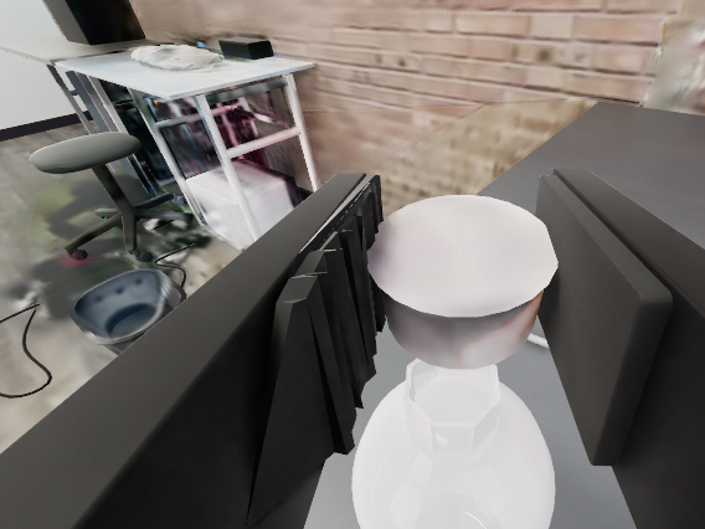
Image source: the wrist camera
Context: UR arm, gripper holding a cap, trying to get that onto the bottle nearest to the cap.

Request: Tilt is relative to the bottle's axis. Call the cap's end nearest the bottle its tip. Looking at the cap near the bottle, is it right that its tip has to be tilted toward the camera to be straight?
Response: Yes
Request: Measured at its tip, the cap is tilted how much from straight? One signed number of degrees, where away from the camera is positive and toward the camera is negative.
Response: +3°
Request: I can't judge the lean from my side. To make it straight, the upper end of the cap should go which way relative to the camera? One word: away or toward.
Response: away
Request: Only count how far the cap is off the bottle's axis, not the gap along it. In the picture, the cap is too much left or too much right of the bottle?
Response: Too much right
